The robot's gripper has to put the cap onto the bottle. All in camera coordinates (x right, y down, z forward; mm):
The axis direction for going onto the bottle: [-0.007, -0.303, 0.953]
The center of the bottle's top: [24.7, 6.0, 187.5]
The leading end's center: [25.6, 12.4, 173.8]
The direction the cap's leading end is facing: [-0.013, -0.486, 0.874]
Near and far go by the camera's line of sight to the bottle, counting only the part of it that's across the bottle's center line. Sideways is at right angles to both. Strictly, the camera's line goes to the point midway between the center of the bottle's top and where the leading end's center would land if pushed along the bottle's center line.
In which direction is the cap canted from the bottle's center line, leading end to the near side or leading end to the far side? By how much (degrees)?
near side, 10.7°
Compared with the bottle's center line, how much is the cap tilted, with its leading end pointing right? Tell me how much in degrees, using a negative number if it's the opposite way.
+4.0
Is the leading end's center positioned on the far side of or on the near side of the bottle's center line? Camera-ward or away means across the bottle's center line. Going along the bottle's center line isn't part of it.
far side
